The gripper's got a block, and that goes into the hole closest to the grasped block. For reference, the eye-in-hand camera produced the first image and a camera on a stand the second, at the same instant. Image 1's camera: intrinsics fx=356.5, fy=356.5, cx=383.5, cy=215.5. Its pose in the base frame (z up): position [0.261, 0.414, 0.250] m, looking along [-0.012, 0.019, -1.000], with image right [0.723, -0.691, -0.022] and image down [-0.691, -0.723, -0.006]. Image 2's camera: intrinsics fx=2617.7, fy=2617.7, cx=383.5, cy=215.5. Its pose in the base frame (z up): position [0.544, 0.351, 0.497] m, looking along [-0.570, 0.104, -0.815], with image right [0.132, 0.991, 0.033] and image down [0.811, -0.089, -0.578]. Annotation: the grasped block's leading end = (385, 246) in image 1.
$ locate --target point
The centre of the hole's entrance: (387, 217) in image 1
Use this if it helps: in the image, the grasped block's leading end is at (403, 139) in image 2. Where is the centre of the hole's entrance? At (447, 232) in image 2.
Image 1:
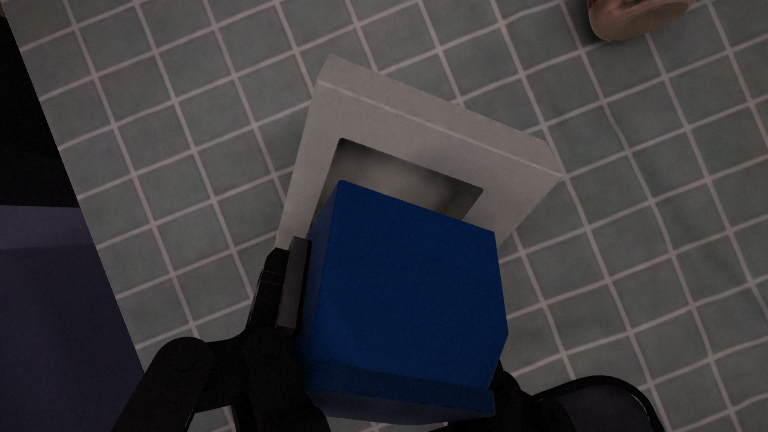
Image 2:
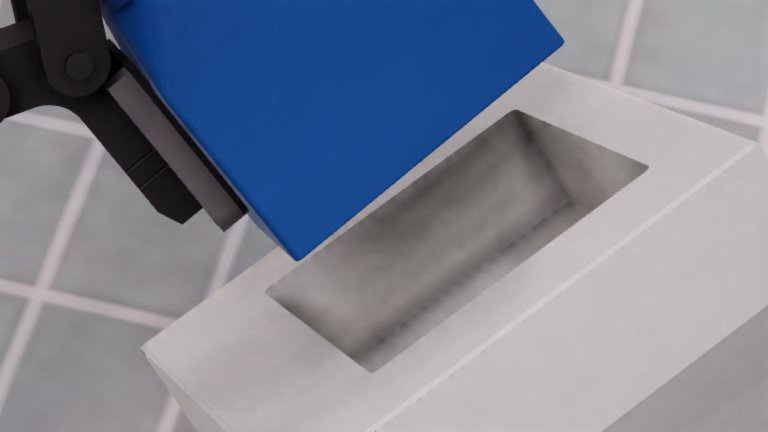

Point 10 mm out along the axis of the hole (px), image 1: (385, 232)
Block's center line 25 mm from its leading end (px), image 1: (381, 304)
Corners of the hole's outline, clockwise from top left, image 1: (340, 136), (485, 189), (420, 275), (304, 241)
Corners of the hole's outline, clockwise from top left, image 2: (262, 291), (514, 108), (651, 167), (371, 374)
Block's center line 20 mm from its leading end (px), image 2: (337, 57)
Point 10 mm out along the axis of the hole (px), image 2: (422, 191)
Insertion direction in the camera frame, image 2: [0.50, 0.79, 0.36]
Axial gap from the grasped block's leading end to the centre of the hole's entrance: 22.5 mm
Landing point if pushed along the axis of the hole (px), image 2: (461, 233)
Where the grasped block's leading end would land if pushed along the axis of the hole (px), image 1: (388, 210)

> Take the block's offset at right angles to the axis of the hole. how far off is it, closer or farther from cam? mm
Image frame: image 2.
closer, 4.1 mm

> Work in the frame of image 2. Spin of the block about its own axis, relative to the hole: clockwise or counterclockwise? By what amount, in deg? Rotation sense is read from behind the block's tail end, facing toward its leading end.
5° clockwise

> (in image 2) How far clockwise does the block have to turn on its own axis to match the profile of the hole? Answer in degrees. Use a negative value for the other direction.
-5

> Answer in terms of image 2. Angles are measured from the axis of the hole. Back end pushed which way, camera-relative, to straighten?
Toward the camera.

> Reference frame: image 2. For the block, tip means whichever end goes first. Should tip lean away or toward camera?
away

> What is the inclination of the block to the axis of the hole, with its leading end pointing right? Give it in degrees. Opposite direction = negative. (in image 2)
7

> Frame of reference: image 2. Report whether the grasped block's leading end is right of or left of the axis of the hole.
Right

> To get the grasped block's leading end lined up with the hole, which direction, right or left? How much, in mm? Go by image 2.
2.1 mm left

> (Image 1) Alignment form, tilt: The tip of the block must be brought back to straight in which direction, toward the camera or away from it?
The tip must be brought back 13° away from the camera.

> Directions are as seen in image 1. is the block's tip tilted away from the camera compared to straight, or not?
no
